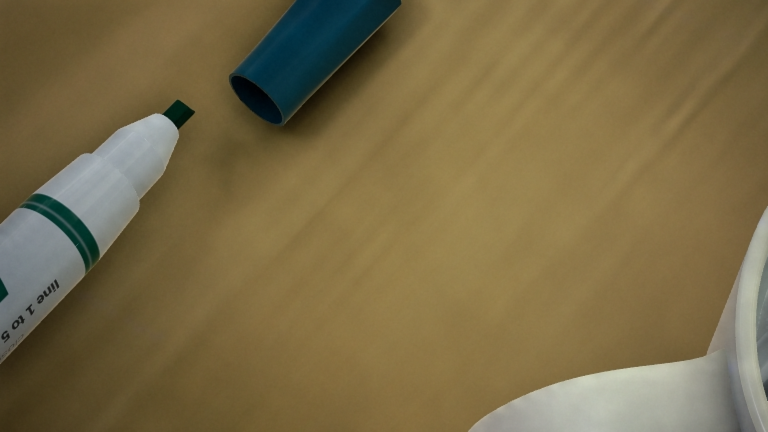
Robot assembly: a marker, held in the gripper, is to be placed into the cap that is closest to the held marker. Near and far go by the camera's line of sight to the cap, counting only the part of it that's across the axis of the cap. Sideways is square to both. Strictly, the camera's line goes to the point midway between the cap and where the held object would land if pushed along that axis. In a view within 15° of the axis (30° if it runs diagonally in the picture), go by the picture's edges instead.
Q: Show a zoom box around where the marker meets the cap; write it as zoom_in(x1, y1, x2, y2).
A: zoom_in(50, 0, 350, 300)
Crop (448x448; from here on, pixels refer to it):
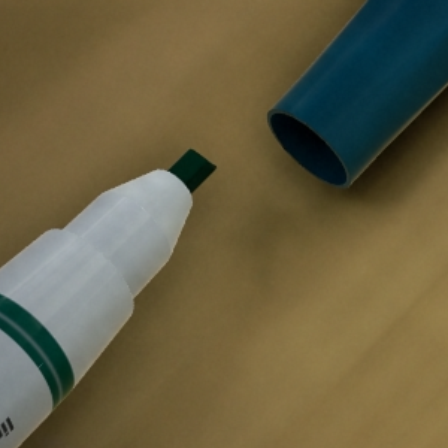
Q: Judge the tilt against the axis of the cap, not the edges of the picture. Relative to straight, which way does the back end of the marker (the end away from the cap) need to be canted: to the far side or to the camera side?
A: Far side
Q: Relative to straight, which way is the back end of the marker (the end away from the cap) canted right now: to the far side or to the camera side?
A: Camera side
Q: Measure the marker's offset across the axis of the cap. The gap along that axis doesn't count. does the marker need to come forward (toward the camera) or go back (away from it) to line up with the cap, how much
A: back, 4.9 mm
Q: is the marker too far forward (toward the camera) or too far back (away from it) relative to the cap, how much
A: too far forward, 4.9 mm
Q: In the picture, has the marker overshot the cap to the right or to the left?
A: It has overshot to the left.
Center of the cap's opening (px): [308, 149]
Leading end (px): [209, 155]
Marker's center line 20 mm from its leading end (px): [110, 254]
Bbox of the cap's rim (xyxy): [270, 113, 346, 184]
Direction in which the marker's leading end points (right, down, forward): [0.60, -0.65, 0.47]
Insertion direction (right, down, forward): [0.63, -0.70, 0.33]
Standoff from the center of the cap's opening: 11.5 mm
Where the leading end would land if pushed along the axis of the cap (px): [267, 93]
